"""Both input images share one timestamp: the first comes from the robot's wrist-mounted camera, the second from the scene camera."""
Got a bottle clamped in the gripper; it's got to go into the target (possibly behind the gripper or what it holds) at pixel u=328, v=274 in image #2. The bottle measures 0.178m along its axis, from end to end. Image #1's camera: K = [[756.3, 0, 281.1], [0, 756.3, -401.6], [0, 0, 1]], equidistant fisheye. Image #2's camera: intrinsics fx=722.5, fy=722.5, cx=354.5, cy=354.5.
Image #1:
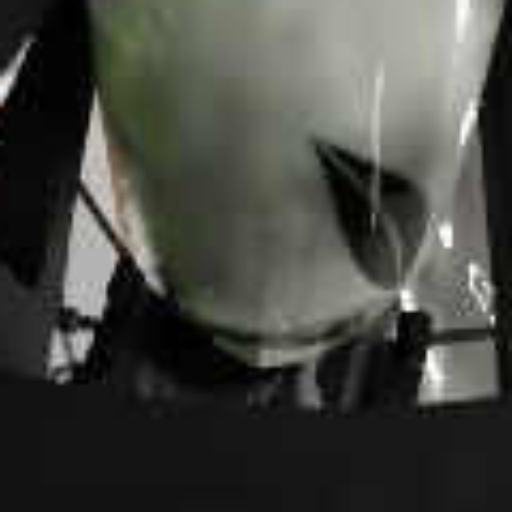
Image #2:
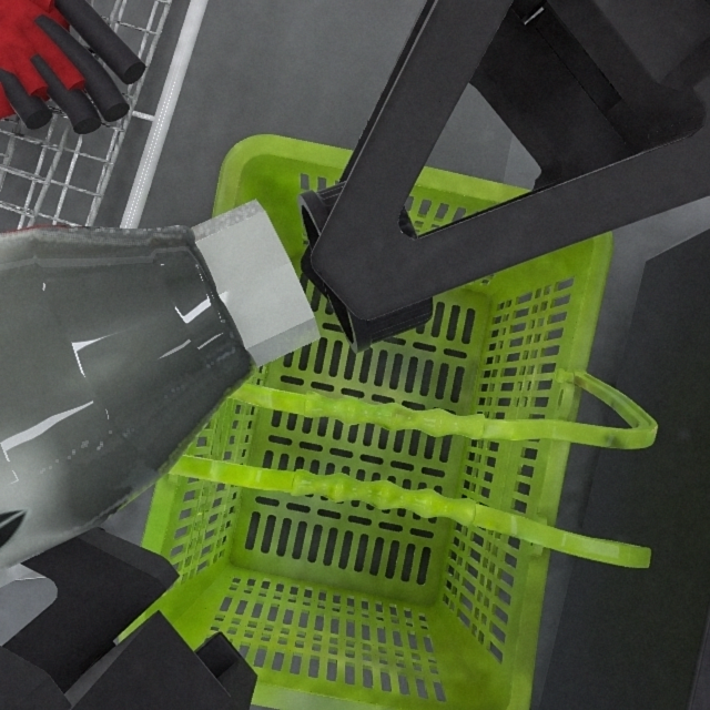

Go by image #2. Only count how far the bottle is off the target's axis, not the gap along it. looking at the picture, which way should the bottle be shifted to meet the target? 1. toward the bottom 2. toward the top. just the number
1

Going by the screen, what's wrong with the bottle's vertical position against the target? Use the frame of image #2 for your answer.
It's high

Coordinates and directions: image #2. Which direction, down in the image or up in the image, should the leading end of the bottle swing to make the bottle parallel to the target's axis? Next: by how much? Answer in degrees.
Down, 4.1°

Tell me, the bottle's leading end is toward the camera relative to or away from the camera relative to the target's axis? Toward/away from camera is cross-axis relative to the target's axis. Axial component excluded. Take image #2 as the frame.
Toward

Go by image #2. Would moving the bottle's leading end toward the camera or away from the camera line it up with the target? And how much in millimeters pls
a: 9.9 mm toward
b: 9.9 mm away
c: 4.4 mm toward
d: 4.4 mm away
b

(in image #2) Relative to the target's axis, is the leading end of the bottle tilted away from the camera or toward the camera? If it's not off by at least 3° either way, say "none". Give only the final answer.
none

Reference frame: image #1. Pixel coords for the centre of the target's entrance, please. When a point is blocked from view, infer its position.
(220, 333)

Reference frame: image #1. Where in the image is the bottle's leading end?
(271, 316)

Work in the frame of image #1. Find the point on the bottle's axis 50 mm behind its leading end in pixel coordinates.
(280, 189)

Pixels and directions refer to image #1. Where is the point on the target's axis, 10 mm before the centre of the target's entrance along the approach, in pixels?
(219, 311)

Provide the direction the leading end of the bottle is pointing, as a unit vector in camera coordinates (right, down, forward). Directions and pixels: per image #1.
[-0.04, 0.99, 0.16]

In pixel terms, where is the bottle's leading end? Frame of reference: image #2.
(289, 268)

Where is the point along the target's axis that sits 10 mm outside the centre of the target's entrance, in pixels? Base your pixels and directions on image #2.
(279, 292)

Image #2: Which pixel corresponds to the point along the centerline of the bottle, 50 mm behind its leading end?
(23, 388)

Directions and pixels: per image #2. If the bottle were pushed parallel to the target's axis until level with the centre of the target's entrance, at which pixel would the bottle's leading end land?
(325, 255)

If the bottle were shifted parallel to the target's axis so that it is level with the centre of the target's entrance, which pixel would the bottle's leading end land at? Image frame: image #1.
(270, 331)
